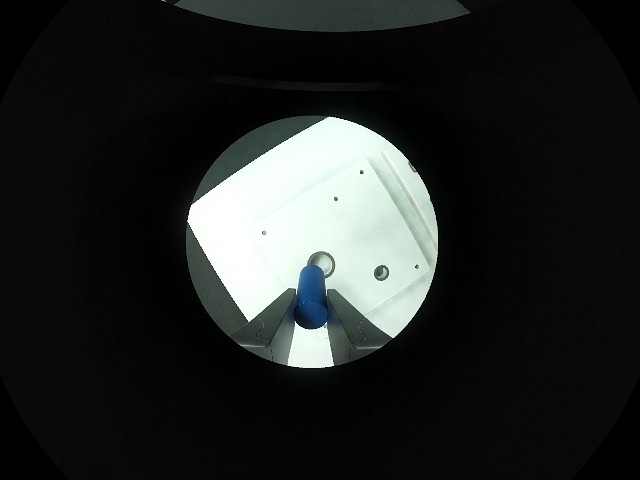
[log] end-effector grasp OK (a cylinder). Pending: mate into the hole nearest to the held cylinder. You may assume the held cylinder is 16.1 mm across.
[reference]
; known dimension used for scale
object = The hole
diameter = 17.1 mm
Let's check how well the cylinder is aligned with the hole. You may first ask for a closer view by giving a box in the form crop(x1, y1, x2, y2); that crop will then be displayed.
crop(260, 240, 360, 340)
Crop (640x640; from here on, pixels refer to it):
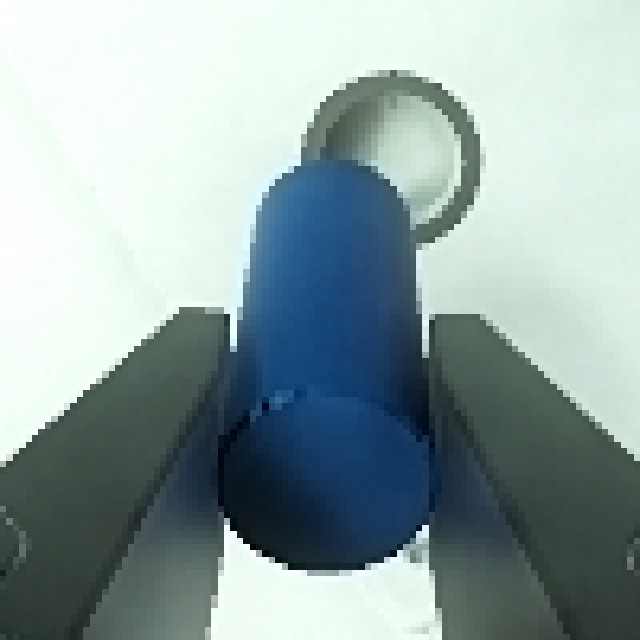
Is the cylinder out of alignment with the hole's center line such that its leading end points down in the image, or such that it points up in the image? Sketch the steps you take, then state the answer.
Leading end at (332, 231)
30 mm back along its center line: (329, 367)
If it were straight, that would be at (329, 301)
The difference has a component of 67.5 px down in the image
At about 11.67 px/mm, that's 67.5 / 11.67 = 5.8 mm
Its back end leans asin(5.8 / 30) = 11° that way, so its leading end points up in the image
=> Up
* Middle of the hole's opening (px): (391, 162)
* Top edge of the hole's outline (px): (391, 92)
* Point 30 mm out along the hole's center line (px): (400, 205)
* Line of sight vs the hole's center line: 9°
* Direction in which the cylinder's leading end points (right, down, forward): [-0.02, -0.23, 0.97]
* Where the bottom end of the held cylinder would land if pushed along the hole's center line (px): (335, 181)
